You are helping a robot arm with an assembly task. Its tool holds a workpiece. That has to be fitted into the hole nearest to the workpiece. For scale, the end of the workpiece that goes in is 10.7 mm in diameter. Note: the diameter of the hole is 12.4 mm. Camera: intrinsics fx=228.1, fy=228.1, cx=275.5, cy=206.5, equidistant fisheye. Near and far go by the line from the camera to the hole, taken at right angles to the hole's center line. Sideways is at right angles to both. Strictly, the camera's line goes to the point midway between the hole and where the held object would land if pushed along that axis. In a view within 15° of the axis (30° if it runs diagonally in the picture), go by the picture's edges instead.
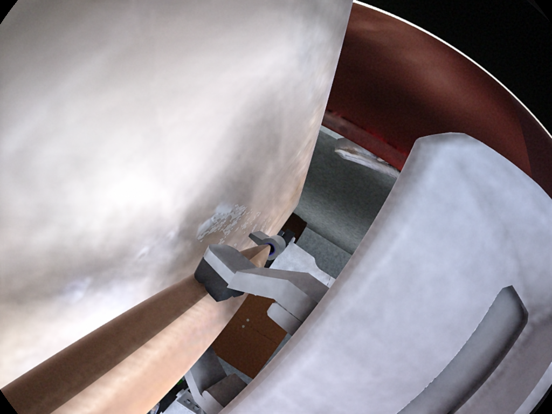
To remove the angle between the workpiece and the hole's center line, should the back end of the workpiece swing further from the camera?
yes
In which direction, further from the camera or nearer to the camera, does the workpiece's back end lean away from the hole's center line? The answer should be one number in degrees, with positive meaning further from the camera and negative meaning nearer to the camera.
-1.7
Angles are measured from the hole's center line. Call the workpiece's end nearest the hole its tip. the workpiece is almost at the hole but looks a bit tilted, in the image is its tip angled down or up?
its tip is angled up.
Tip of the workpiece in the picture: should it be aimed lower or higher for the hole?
lower
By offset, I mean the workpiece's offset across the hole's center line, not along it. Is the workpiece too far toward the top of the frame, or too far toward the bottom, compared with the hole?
Too far toward the top
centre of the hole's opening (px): (268,249)
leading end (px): (267,247)
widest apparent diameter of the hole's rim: 12 px
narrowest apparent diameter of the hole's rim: 11 px
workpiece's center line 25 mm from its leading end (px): (262,251)
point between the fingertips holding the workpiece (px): (190,291)
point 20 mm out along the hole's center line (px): (263,252)
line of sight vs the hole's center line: 16.9 degrees
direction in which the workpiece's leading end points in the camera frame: [0.16, 0.00, 0.99]
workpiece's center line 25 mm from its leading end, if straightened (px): (261,250)
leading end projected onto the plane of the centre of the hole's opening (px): (268,246)
